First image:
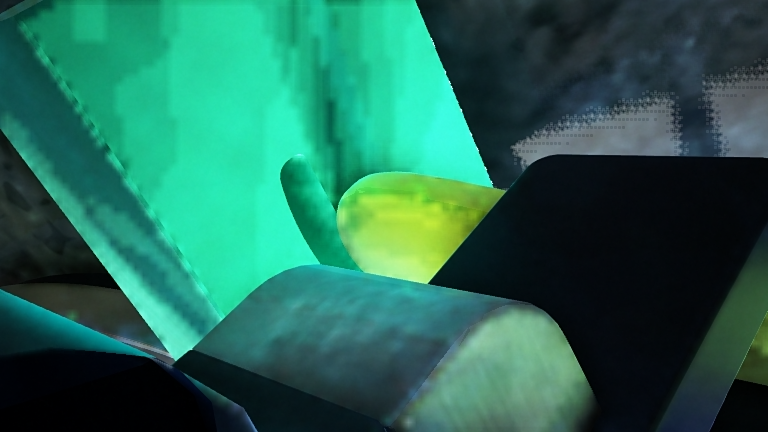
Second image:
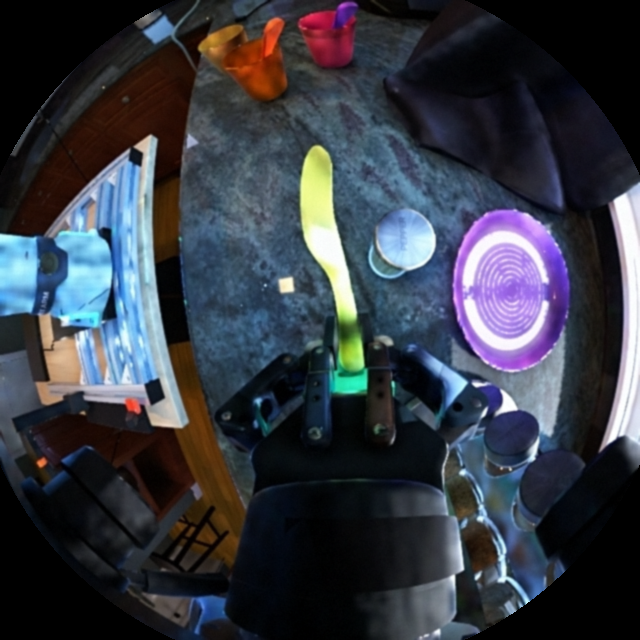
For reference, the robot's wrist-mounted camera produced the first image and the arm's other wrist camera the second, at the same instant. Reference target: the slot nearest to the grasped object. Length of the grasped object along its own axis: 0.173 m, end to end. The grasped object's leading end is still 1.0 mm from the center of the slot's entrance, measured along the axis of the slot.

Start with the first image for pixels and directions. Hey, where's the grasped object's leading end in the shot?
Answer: (355, 239)

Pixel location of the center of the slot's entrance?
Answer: (324, 232)

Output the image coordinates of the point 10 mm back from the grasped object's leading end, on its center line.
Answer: (400, 246)

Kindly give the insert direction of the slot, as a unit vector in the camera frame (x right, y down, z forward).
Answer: [-0.65, -0.09, 0.75]

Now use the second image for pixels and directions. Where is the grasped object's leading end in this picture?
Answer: (354, 370)

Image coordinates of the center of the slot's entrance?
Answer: (350, 374)

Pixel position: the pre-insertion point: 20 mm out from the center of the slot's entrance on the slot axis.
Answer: (348, 358)

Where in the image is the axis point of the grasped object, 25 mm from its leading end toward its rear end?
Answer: (351, 350)

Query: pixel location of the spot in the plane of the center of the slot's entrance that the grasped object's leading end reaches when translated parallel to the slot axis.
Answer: (354, 371)

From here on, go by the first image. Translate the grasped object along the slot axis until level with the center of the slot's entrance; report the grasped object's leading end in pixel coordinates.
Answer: (350, 238)

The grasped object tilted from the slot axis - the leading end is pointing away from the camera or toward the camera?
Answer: away

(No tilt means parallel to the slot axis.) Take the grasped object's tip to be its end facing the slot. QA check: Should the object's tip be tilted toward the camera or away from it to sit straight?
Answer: The tip should be tilted 2° toward the camera.

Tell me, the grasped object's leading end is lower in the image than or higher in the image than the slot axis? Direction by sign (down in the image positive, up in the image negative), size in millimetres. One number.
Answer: 0

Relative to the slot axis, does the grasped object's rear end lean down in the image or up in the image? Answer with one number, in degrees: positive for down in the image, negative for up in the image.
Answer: -1

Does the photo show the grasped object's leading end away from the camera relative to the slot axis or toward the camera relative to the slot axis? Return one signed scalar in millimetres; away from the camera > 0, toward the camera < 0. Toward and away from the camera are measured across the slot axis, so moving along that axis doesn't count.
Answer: +5

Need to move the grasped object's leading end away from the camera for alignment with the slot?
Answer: no
